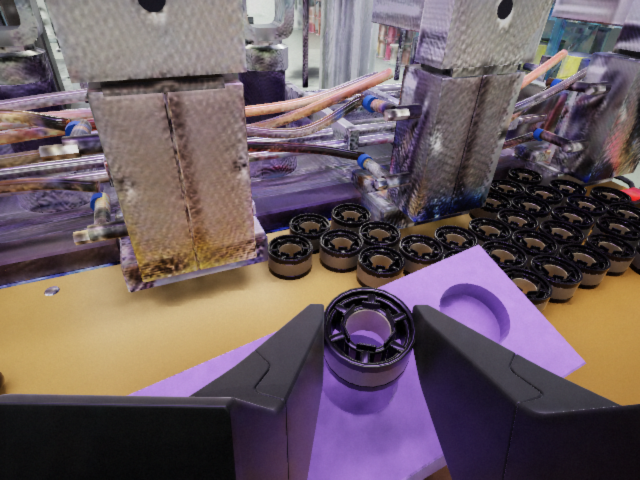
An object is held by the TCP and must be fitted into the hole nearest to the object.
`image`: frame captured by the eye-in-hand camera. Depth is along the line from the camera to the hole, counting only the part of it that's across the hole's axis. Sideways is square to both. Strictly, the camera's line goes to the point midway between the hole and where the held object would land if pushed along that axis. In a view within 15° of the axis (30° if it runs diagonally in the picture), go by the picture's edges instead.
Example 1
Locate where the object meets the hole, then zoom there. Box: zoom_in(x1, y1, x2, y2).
zoom_in(230, 240, 440, 450)
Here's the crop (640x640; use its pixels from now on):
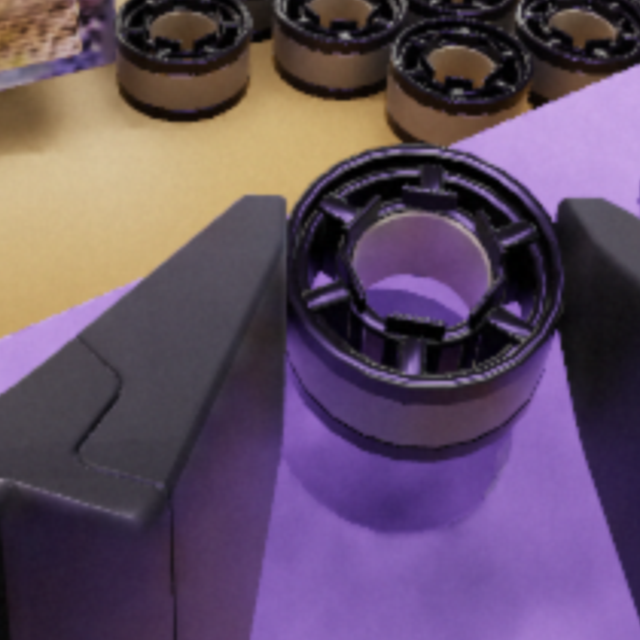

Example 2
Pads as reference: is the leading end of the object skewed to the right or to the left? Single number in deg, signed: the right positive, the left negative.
0

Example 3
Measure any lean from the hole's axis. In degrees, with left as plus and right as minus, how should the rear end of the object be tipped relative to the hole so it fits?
-8°

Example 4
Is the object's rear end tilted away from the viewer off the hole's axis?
Yes
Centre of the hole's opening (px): (392, 403)
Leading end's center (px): (411, 334)
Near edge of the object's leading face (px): (357, 448)
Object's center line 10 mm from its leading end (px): (419, 278)
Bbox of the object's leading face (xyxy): [280, 224, 545, 462]
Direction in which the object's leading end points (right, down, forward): [0.01, 0.71, 0.71]
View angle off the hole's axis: 21 degrees
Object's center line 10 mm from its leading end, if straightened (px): (430, 291)
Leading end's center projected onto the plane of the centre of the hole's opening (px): (383, 398)
